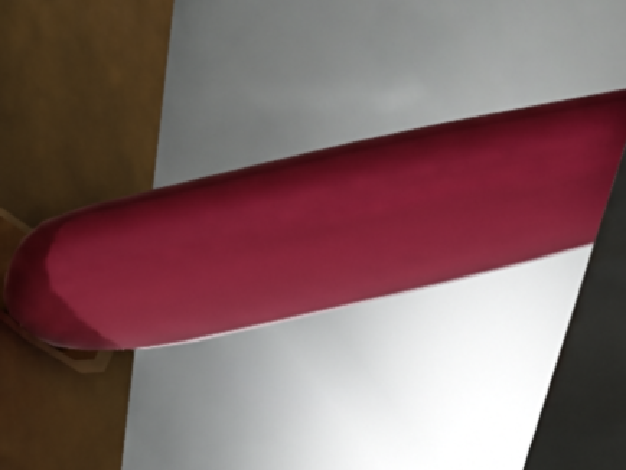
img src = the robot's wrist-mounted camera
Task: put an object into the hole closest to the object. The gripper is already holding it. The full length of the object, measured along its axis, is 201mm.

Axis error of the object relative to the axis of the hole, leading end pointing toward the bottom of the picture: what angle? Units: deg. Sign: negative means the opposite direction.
-2
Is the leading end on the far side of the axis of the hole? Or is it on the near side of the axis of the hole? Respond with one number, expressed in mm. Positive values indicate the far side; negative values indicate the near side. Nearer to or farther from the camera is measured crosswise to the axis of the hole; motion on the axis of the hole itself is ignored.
-4.2
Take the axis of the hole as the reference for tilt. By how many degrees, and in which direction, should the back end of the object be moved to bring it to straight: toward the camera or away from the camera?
2°, away from the camera
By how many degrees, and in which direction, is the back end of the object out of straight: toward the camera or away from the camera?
2°, toward the camera
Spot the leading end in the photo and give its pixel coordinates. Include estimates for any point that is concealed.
(21, 304)
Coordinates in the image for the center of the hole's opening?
(36, 287)
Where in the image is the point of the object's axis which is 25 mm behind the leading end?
(261, 248)
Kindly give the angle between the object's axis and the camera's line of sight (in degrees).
53
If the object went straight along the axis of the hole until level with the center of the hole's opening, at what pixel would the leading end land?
(11, 306)
